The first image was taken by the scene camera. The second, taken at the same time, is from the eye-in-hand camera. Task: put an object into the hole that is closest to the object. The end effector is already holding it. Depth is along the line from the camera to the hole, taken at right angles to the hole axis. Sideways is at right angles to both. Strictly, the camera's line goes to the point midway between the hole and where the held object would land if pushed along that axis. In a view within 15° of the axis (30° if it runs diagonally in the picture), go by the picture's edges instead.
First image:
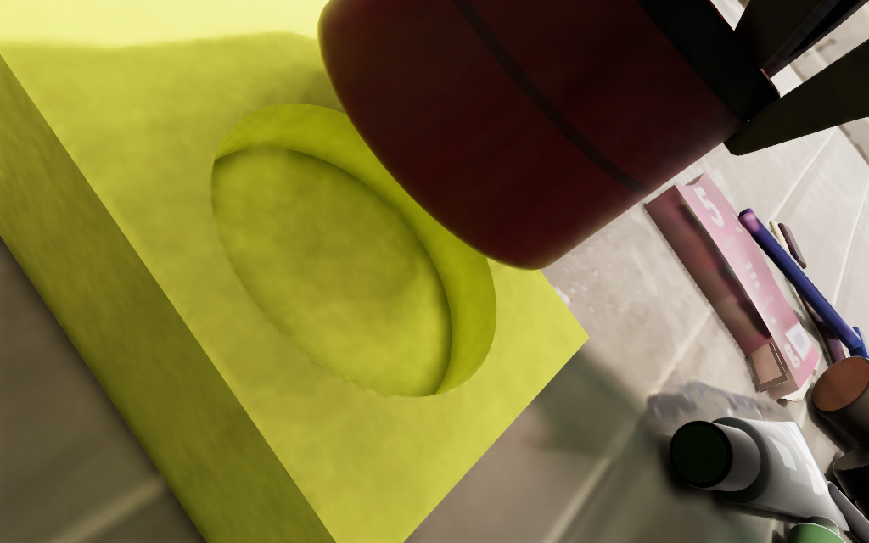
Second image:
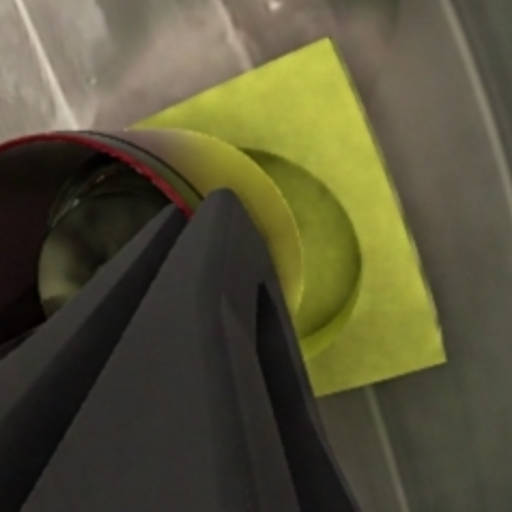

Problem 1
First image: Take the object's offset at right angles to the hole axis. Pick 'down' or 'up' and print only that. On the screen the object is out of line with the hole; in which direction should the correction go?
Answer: down
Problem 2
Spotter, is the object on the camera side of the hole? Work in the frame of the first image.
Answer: No
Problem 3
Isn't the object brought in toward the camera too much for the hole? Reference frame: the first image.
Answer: No
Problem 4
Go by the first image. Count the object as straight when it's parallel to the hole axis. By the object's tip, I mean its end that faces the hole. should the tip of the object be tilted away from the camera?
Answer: yes
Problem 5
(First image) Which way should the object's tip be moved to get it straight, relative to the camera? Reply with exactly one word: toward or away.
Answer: away
